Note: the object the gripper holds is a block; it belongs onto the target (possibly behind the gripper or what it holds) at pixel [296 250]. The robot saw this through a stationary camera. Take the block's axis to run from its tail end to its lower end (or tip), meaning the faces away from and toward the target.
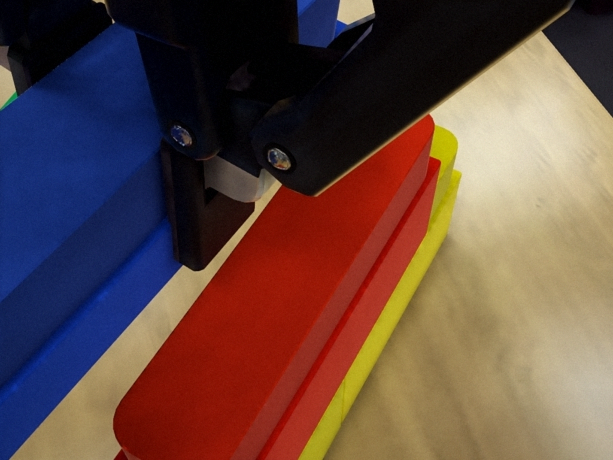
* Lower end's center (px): [149, 208]
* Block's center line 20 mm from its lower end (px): [142, 150]
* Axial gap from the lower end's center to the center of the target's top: 18.1 mm
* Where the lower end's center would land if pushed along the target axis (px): [162, 252]
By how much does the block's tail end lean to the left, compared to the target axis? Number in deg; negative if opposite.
-6
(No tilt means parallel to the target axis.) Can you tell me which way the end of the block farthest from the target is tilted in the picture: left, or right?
Right
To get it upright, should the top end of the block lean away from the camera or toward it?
away
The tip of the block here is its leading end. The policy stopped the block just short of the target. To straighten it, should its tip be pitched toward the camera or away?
Its tip should be pitched toward the camera.
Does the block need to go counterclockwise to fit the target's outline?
Yes
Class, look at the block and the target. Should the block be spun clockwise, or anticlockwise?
anticlockwise
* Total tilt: 6 degrees
